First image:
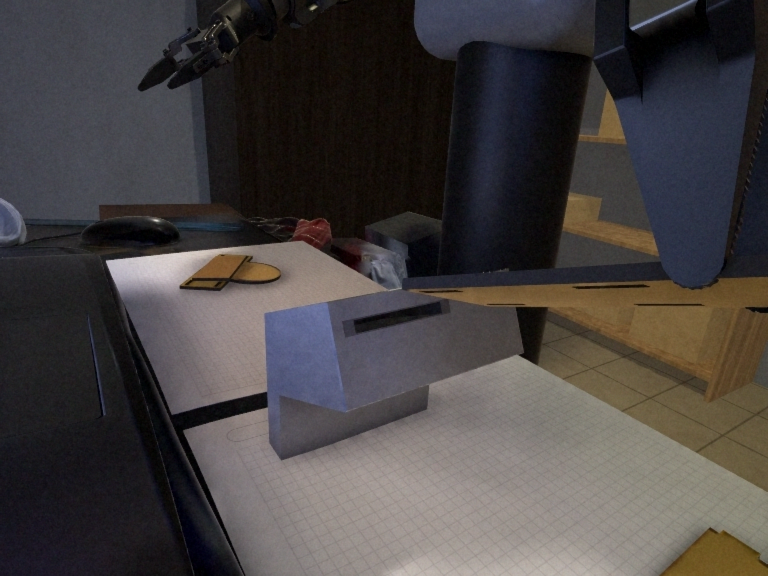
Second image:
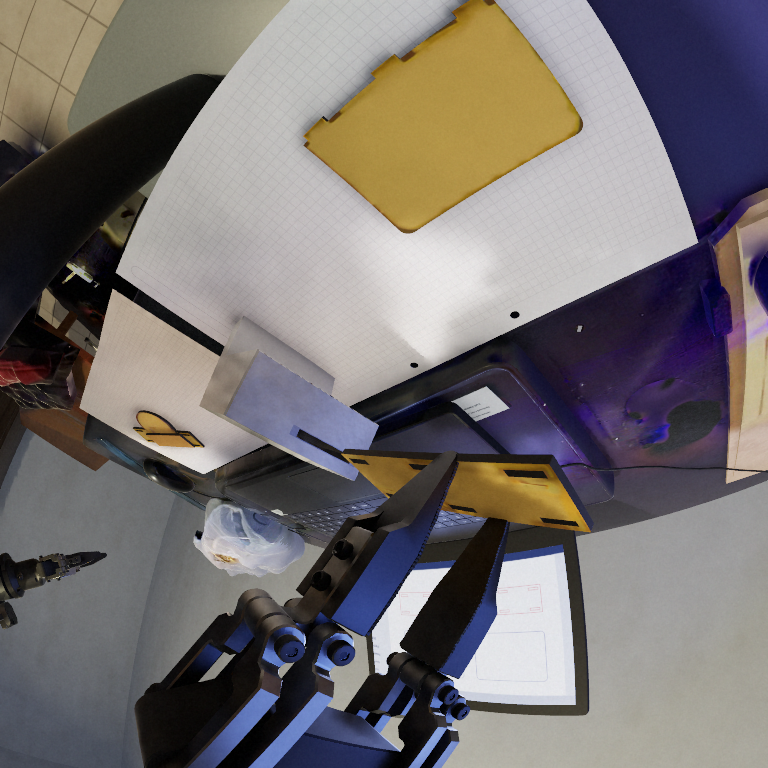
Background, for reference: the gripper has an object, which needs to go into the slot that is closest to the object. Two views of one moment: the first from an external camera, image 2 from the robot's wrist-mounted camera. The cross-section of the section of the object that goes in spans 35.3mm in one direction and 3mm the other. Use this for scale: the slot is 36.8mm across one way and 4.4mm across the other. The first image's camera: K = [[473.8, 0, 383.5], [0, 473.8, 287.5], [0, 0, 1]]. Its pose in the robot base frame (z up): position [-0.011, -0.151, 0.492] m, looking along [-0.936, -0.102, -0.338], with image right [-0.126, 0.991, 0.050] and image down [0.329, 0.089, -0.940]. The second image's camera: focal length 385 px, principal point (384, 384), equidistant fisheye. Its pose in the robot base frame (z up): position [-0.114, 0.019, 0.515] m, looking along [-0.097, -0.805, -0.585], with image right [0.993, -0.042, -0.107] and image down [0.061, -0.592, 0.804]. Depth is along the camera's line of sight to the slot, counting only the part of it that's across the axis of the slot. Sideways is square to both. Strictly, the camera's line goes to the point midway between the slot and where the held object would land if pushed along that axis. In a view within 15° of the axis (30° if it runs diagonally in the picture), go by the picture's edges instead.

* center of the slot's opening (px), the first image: (400, 316)
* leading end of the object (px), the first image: (448, 293)
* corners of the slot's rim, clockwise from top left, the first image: (353, 320), (439, 301), (442, 313), (355, 333)
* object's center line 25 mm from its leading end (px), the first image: (525, 291)
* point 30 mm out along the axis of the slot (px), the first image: (457, 311)
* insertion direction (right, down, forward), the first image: [-0.53, 0.10, 0.84]
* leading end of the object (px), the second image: (367, 475)
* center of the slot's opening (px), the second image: (325, 447)
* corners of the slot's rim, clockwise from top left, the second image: (299, 428), (352, 456), (349, 464), (296, 436)
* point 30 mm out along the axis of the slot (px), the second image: (357, 456)
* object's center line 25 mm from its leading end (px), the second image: (400, 480)
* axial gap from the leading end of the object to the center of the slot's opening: 0.0349 m
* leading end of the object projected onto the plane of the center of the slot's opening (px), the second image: (329, 461)
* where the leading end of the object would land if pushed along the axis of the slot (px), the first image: (382, 302)
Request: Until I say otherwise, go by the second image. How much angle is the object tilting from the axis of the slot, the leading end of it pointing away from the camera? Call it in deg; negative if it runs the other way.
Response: +5
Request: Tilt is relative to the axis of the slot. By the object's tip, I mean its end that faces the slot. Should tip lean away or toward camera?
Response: toward
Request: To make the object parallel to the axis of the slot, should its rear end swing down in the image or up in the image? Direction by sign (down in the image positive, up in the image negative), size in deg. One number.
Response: +6
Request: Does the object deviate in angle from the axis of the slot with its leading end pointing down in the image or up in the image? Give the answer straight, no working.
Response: down
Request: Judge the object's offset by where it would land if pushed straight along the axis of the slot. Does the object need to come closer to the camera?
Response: Yes.
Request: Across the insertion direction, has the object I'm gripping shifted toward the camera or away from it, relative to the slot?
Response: It has shifted away from the camera.
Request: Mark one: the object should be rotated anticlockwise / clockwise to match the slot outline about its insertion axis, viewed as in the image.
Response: anticlockwise
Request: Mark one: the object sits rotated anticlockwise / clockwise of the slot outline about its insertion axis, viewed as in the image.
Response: clockwise
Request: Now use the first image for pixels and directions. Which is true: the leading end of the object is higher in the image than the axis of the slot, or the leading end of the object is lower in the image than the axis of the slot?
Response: higher
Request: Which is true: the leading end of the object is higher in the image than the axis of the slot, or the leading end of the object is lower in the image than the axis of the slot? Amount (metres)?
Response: 0.0054 m higher
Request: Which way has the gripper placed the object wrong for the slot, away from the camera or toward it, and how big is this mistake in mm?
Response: Toward the camera, 6.6 mm.
